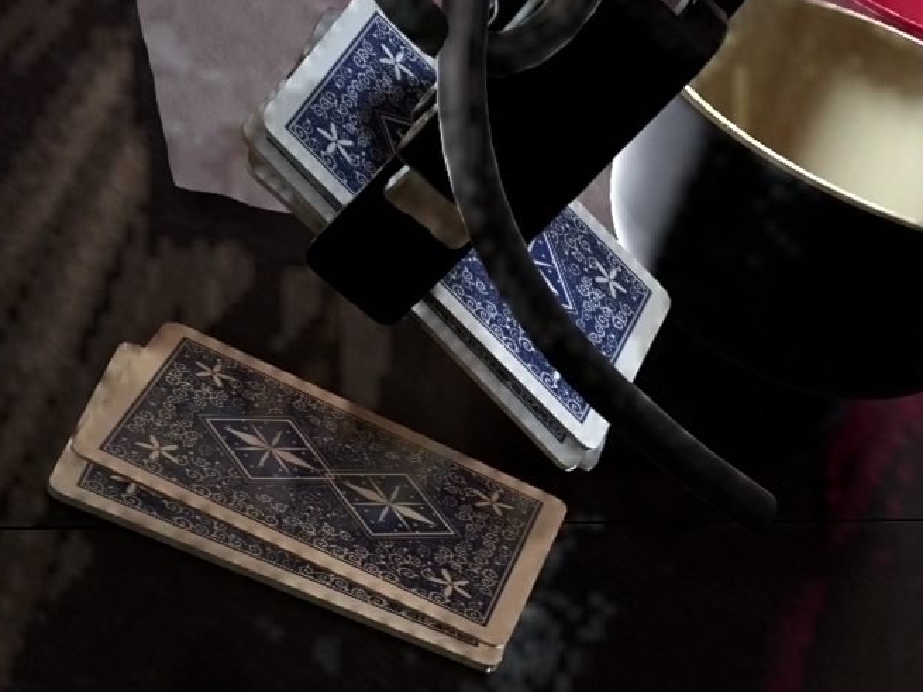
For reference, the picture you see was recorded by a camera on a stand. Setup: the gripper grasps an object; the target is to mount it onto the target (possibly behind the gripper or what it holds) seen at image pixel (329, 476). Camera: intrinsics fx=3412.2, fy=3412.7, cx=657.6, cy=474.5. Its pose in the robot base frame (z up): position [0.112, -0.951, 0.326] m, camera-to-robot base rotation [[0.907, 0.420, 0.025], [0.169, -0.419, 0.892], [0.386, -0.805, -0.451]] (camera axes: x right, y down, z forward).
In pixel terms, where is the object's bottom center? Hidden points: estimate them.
(454, 237)
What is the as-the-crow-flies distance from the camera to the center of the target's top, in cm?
66.3 cm
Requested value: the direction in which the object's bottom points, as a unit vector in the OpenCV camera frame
[-0.68, 0.51, 0.52]
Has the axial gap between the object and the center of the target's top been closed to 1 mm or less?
no
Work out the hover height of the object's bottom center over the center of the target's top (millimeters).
46.2 mm
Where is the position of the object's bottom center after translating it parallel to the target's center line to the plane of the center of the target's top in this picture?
(371, 430)
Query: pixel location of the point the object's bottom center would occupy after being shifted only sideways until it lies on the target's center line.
(414, 277)
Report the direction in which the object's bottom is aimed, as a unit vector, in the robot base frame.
[-0.39, 0.14, -0.91]
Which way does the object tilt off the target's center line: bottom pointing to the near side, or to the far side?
far side
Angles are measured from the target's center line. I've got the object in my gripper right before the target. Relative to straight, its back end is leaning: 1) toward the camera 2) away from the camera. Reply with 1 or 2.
1
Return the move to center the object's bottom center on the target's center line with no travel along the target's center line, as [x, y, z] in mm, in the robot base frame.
[-2.4, -24.1, 0.0]
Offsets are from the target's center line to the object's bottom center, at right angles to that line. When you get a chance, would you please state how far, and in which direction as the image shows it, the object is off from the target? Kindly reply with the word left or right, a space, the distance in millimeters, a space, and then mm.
right 4.0 mm
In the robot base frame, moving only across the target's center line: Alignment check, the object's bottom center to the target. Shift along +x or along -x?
-x
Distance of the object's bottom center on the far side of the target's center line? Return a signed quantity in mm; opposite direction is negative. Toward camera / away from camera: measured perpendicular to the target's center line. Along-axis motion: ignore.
23.8
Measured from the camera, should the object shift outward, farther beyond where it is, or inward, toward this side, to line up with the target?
Inward
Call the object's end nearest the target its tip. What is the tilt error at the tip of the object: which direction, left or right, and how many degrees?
Left, 22°
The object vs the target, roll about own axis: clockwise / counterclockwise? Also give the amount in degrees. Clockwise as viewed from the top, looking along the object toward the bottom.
counterclockwise, 1°
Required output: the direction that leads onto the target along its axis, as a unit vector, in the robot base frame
[0.00, 0.00, -1.00]
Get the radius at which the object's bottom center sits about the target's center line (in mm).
24.2 mm
